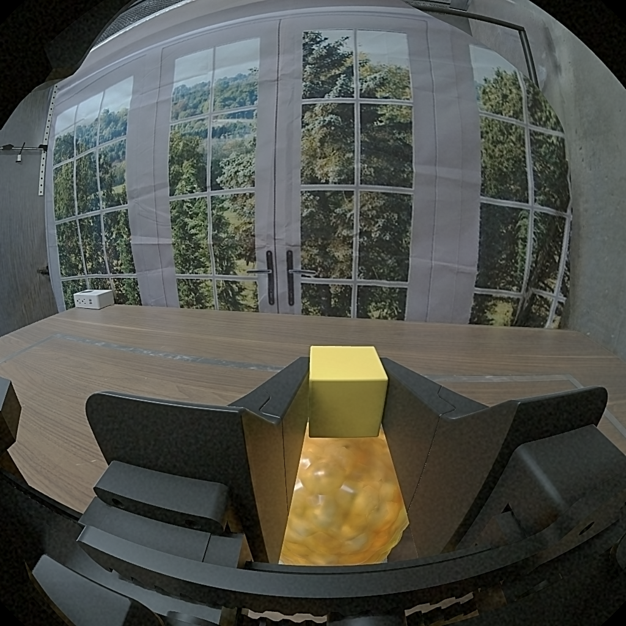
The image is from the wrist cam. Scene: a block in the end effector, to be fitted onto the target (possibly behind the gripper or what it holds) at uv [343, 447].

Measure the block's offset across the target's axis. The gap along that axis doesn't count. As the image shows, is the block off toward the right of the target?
No

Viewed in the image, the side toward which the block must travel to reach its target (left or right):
Right

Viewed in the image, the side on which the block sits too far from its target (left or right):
Left

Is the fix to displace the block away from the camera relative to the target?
Yes

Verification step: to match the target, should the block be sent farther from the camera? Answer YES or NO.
YES

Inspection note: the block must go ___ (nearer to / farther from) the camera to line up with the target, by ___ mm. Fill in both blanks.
Farther from, 6.7 mm
